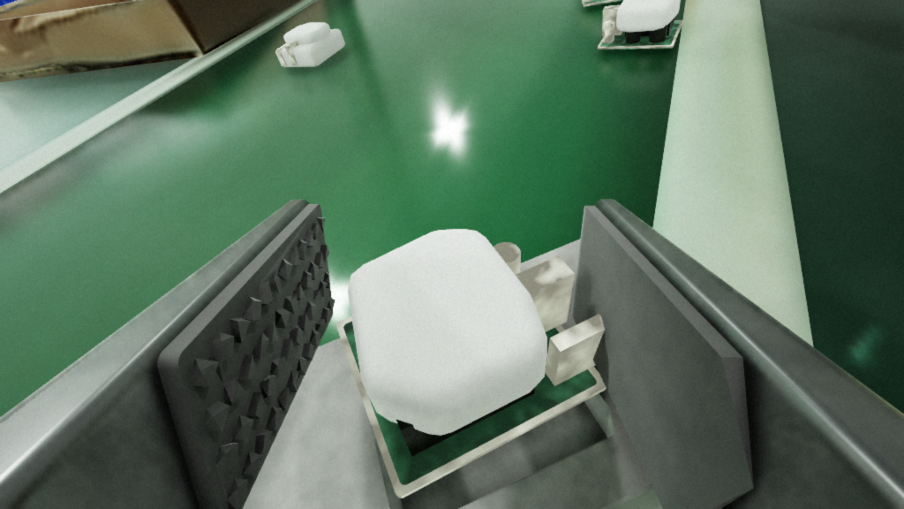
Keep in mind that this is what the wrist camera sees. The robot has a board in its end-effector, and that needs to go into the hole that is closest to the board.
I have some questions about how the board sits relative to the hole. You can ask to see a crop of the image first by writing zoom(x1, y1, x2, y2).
zoom(280, 19, 770, 509)
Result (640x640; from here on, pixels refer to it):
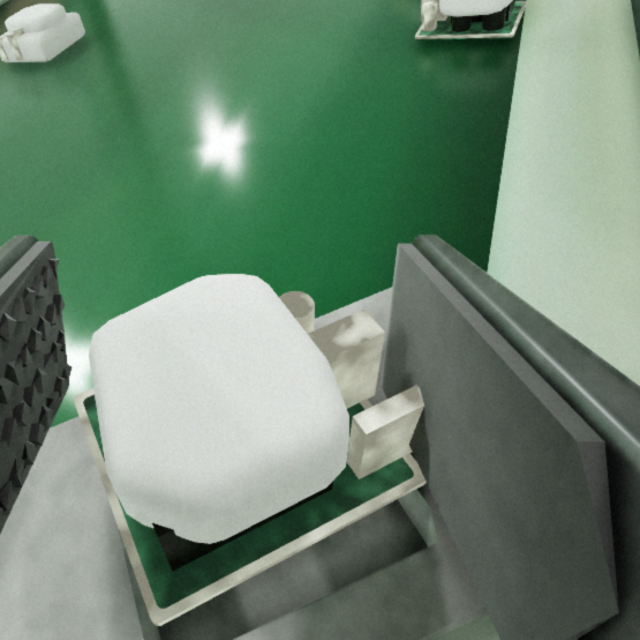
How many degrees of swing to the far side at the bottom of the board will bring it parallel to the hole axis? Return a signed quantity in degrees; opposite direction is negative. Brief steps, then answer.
If it were straight, the board would be seen about 35° from end-on
It's seen about 31° from end-on
Its tail end leans 35 - 31 = 4° to the near side, so its bottom points to the far side
So: -4
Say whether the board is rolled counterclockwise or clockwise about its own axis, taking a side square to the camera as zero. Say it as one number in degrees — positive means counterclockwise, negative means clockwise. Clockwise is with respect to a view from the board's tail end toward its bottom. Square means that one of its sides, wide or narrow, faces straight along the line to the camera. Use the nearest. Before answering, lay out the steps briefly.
Across its bottom, its midline runs from (109, 500) to (359, 382)
Square to the camera, that would run from (103, 456) to (379, 419)
So it's rolled about 20° counterclockwise
So: 20
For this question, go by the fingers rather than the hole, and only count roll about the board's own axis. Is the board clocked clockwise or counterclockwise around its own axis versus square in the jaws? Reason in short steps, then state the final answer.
Across its bottom, its midline runs from (109, 500) to (359, 382)
Square in the fingers, that would run from (104, 444) to (382, 431)
So it's rolled about 25° counterclockwise
So: Counterclockwise
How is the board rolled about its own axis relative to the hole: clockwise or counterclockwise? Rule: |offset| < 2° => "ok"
Counterclockwise
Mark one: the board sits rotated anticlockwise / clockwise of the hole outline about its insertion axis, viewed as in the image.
anticlockwise
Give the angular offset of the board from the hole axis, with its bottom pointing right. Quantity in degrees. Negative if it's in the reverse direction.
-5
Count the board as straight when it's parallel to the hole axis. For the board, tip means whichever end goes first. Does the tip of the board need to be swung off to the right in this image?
Yes.
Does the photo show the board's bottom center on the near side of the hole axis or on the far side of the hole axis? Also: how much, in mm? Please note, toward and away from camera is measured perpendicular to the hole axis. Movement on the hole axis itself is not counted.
Far side, 2.9 mm
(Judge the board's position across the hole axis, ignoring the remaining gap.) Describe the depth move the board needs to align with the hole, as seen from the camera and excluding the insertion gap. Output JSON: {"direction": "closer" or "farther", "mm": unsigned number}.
{"direction": "closer", "mm": 2.9}
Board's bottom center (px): (241, 438)
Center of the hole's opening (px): (252, 483)
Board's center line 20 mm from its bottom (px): (230, 356)
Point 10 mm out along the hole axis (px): (240, 449)
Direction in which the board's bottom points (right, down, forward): [0.09, 0.68, 0.73]
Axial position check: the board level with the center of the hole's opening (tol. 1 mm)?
No
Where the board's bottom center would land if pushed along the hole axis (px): (250, 467)
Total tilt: 7°
